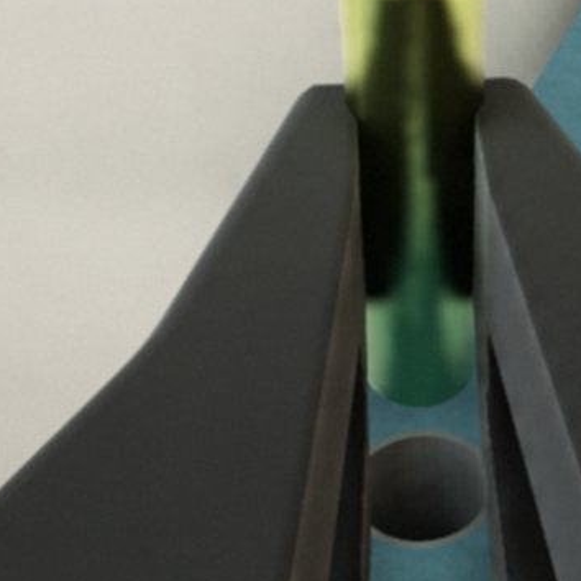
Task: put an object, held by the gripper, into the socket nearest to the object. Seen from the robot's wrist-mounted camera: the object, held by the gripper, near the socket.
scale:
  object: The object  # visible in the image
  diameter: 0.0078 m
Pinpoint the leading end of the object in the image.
(420, 365)
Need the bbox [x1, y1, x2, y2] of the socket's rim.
[354, 436, 489, 541]
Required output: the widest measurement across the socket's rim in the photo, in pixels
135 px
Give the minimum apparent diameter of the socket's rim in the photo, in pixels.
104 px
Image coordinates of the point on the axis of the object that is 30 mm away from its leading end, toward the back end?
(414, 73)
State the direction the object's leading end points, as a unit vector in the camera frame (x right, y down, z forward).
[0.00, 0.73, 0.69]
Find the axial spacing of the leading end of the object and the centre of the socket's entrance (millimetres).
11.8 mm
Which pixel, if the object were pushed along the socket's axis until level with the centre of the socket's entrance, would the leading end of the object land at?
(427, 491)
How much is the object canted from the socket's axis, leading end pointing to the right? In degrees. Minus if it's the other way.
-1
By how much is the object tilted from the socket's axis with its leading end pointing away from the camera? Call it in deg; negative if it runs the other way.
+15
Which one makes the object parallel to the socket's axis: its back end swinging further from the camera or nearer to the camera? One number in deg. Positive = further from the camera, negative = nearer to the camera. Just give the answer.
+15
